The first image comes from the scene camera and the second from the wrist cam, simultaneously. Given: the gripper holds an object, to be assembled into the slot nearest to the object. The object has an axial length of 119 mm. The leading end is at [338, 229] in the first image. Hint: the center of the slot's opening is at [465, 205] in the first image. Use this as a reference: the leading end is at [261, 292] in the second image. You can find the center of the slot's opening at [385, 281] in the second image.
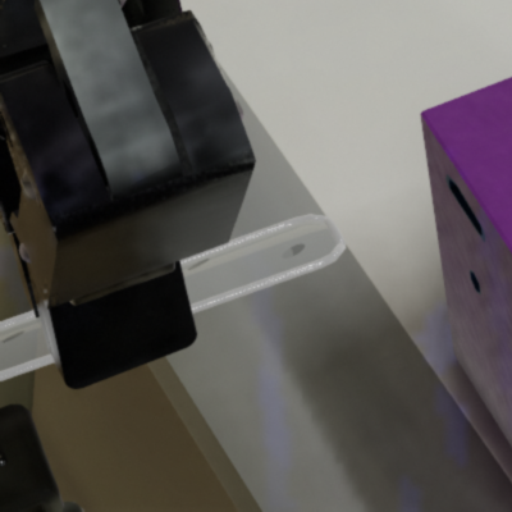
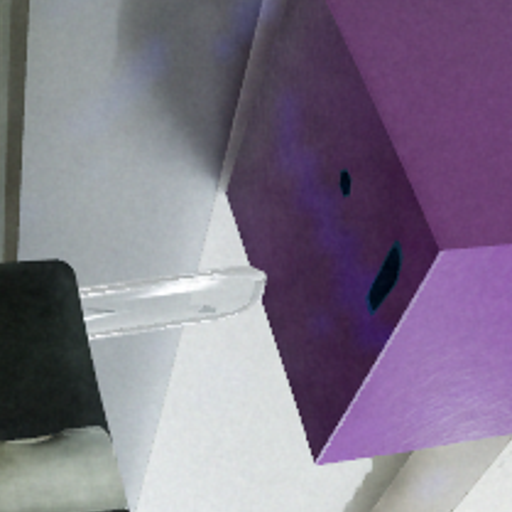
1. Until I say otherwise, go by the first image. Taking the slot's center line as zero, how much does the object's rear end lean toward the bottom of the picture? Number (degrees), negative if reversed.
-1
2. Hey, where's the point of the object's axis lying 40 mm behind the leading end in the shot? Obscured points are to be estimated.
[91, 320]
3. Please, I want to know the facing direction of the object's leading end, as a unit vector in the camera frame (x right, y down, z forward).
[0.91, -0.33, 0.25]
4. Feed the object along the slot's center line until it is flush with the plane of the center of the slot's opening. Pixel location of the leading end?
[455, 184]
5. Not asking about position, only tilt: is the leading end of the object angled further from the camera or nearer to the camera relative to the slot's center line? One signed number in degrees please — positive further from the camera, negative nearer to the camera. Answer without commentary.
0
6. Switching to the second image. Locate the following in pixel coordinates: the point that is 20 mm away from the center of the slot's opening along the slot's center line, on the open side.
[248, 296]
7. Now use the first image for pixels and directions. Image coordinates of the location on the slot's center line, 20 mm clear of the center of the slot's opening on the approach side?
[345, 252]
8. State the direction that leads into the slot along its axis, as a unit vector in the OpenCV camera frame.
[0.91, -0.35, 0.24]
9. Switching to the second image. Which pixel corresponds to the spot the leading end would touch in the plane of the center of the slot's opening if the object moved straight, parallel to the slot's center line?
[396, 278]
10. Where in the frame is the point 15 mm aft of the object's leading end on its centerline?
[149, 305]
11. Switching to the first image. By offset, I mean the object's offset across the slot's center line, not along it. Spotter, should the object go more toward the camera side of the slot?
Yes
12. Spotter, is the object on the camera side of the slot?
No
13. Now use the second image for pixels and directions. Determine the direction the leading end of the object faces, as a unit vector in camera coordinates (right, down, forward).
[0.97, -0.12, 0.22]
